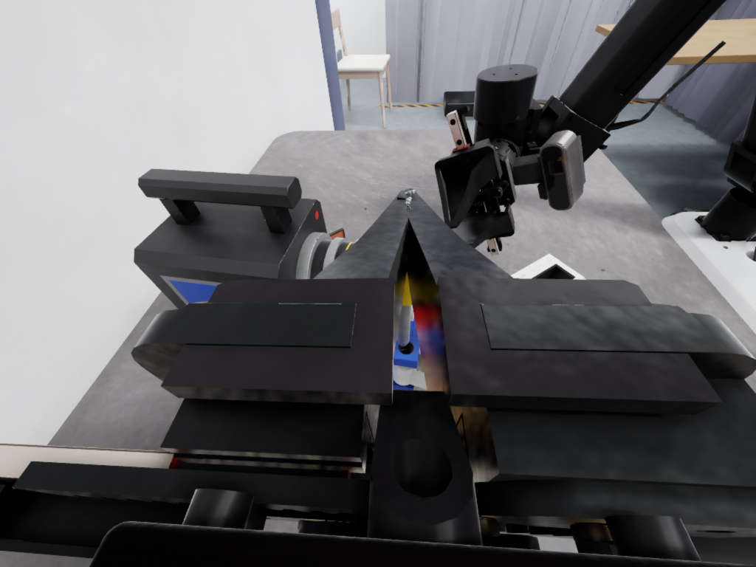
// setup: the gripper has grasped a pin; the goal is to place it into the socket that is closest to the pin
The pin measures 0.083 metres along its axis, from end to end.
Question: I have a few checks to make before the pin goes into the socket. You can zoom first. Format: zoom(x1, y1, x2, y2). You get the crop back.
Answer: zoom(360, 290, 460, 390)
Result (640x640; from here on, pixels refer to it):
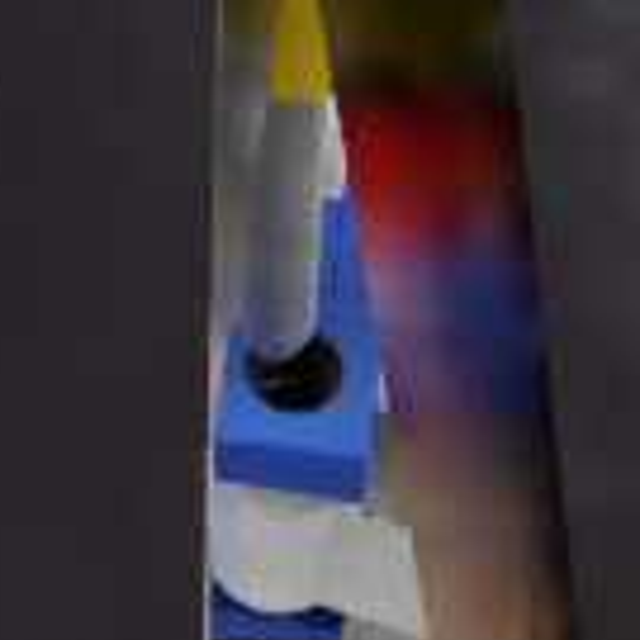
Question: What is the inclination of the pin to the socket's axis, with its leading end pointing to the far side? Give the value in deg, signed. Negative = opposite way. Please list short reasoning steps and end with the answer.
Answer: If it were straight, the pin would be seen about 29° from end-on
It's seen about 26° from end-on
Its rear end leans 29 - 26 = 3° to the near side, so its leading end points to the far side
Answer: 3
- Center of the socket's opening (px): (293,369)
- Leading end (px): (275,343)
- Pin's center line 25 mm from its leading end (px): (278,206)
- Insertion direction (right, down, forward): [0.04, 0.65, 0.75]
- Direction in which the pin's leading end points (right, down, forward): [0.06, 0.61, 0.79]
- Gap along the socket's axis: 5.3 mm
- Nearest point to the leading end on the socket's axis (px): (295,341)
